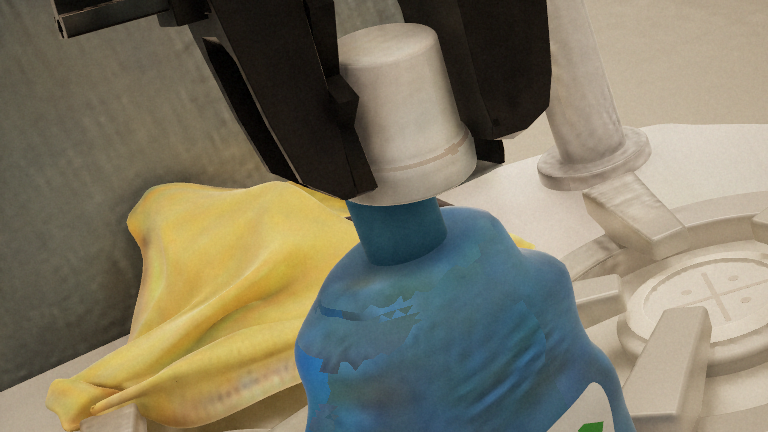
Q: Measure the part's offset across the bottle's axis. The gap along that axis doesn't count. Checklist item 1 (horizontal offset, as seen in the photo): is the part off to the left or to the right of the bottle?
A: Right
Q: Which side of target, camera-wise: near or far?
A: Near.
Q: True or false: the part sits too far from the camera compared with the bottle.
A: False
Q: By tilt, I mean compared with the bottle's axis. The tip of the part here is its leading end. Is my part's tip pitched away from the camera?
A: Yes.
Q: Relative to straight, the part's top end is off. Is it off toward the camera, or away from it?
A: toward
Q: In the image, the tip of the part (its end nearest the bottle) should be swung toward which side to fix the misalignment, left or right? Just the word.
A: right
